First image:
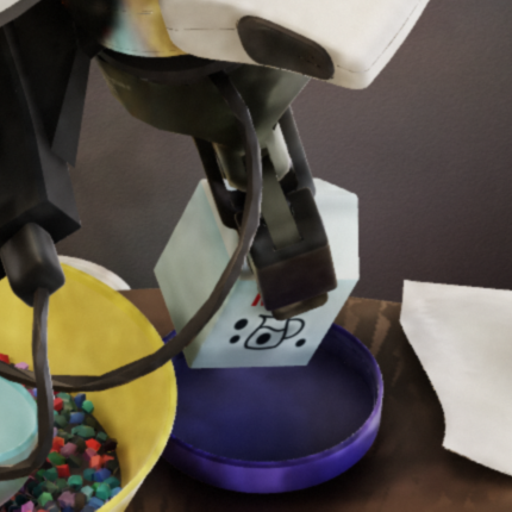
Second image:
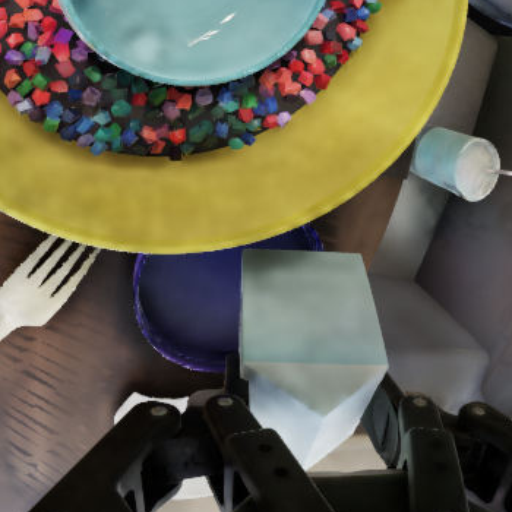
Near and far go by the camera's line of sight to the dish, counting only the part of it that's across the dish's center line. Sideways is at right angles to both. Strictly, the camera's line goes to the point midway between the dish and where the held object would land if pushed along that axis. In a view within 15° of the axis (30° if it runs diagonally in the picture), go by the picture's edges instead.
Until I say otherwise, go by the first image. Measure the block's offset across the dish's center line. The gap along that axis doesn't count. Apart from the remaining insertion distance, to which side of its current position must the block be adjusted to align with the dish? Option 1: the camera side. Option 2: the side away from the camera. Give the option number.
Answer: 1

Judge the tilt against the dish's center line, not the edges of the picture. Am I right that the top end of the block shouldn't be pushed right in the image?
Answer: Yes

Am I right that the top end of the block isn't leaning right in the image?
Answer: No

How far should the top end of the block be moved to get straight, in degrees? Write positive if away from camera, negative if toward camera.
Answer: +10°

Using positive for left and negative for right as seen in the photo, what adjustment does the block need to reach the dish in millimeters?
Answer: -12.2 mm

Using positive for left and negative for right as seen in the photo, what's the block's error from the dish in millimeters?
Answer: +12.2 mm

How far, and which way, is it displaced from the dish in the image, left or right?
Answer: 12.2 mm left
